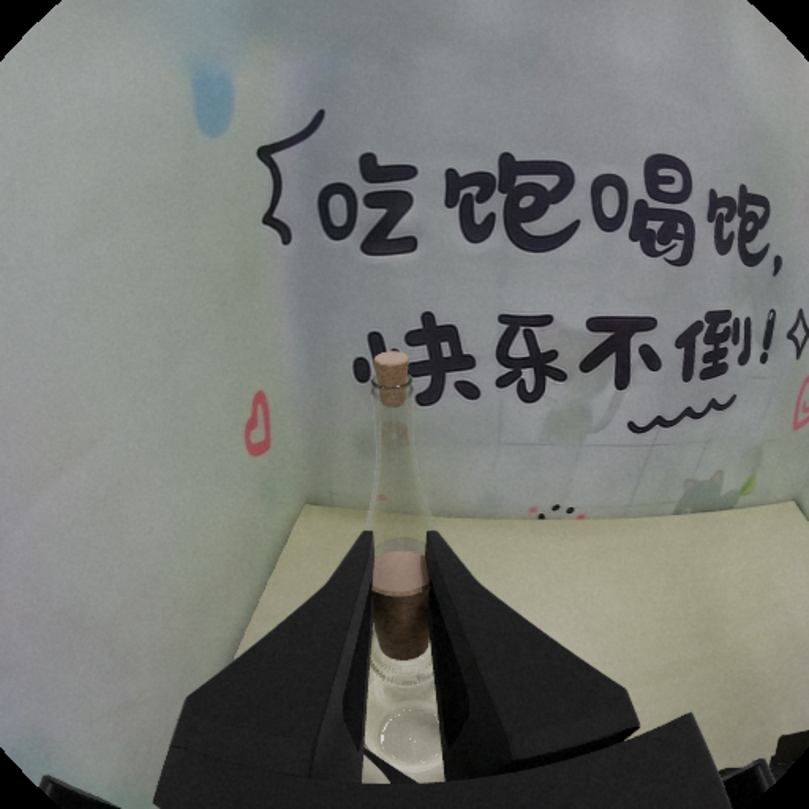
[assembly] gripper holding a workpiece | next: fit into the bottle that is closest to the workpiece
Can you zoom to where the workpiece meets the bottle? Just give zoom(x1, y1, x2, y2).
zoom(320, 500, 540, 720)
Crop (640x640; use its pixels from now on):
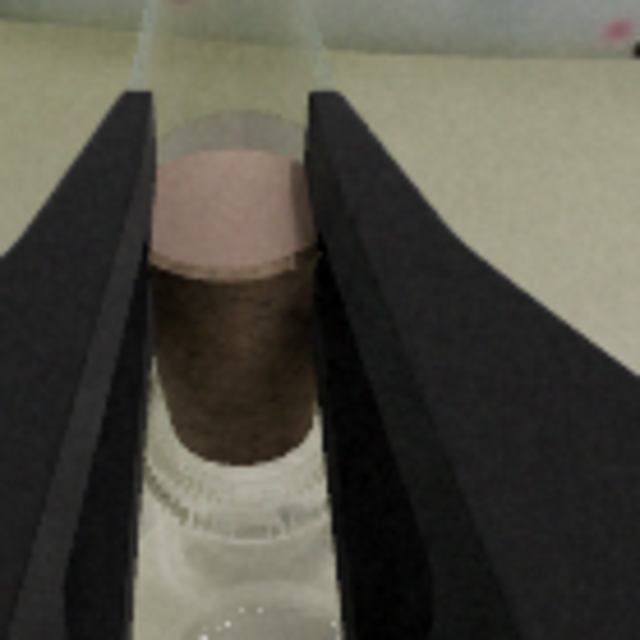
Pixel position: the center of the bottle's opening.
(247, 402)
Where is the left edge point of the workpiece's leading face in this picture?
(170, 423)
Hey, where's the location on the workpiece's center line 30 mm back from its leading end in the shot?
(232, 230)
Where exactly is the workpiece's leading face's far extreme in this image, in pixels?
(238, 372)
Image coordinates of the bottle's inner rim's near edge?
(254, 480)
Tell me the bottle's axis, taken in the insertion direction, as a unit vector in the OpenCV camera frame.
[0.03, 0.87, 0.50]
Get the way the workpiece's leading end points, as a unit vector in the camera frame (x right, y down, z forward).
[0.03, 0.98, 0.18]
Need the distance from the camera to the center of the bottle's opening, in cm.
14.1 cm
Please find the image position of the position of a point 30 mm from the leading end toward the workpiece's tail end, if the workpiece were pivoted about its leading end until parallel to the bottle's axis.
(232, 305)
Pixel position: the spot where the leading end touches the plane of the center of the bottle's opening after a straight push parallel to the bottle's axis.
(244, 437)
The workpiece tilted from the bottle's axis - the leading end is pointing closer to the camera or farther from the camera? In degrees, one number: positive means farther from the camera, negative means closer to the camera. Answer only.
-20
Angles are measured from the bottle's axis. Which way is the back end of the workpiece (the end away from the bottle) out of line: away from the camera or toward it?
Away from the camera
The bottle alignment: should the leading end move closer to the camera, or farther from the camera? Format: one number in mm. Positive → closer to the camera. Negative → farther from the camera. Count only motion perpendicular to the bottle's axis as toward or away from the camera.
-4.9
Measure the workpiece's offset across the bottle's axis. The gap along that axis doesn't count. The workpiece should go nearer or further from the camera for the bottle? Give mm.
Further, 4.9 mm.
